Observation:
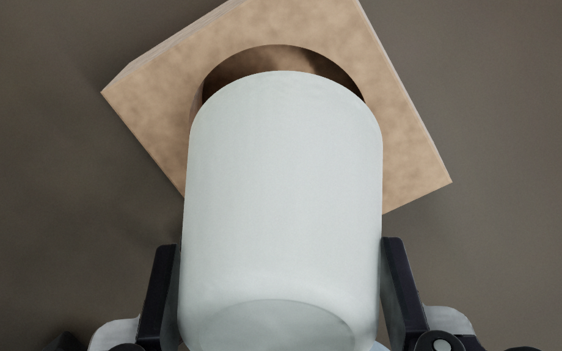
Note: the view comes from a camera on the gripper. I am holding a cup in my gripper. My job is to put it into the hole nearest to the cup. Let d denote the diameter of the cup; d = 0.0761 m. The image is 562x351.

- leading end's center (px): [285, 152]
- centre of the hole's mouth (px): [278, 133]
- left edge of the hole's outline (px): [188, 123]
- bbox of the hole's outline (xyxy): [189, 44, 370, 210]
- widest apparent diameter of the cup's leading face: 193 px
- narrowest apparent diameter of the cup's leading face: 146 px
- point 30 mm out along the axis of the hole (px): [275, 165]
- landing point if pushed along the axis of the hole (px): [288, 126]

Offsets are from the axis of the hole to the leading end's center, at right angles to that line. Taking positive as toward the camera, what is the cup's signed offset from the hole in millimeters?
+3.7 mm

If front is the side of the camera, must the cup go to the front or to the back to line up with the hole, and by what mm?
To the back, 3.7 mm.

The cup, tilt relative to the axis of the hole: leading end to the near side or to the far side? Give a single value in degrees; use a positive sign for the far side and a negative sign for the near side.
-14

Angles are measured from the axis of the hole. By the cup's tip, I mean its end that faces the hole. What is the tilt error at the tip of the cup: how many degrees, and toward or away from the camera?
14° toward the camera

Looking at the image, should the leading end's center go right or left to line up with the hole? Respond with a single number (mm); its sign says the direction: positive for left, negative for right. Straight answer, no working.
3.6

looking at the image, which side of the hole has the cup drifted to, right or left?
right

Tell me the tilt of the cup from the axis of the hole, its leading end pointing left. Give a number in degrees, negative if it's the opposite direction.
2

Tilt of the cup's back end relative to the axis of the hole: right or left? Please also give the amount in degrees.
right, 2°
